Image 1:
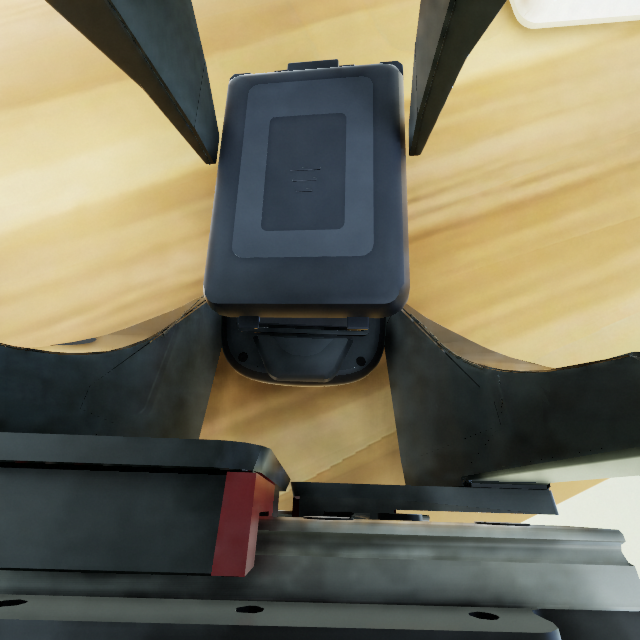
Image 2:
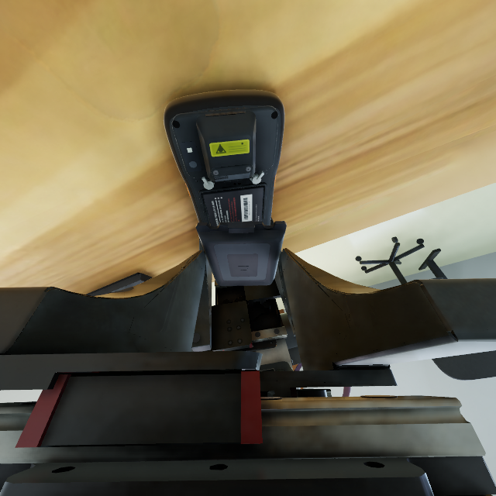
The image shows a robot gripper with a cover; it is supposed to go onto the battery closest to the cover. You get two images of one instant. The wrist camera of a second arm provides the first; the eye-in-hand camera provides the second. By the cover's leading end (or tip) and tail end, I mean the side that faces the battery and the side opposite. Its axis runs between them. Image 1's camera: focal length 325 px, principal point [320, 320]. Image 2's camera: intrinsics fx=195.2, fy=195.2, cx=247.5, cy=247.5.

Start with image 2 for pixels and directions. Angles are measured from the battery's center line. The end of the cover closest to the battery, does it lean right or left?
It leans right.
